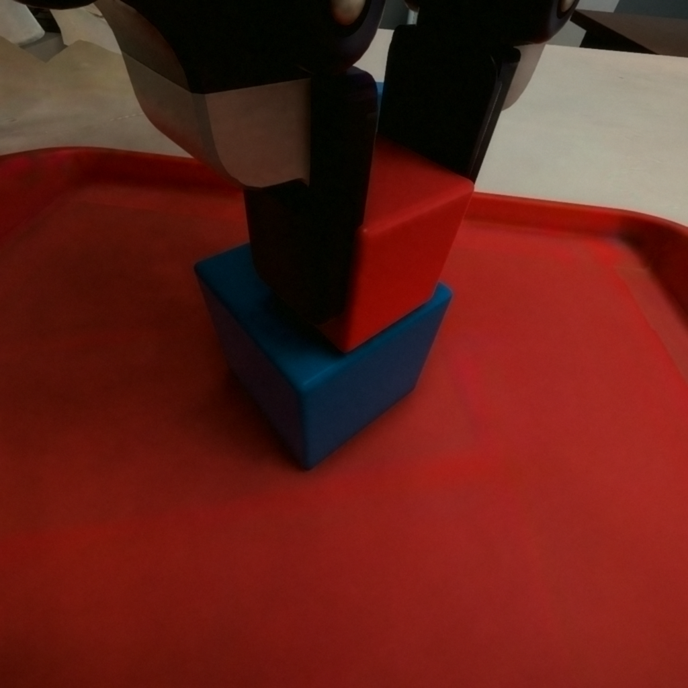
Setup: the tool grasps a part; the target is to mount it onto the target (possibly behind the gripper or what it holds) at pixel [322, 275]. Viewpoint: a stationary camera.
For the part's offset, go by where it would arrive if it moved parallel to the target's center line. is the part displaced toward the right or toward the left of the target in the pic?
toward the right
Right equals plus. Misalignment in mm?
6.9 mm
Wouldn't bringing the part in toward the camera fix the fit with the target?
No
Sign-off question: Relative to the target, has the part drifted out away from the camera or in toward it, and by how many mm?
In toward the camera, 7.8 mm
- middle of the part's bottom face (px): (349, 290)
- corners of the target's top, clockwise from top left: (189, 261), (336, 205), (456, 290), (300, 391)
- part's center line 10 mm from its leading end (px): (354, 256)
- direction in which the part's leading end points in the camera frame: [-0.09, 0.63, 0.77]
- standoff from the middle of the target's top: 2.6 mm
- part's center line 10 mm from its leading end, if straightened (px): (352, 256)
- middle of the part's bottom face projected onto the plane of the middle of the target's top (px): (348, 298)
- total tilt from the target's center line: 2°
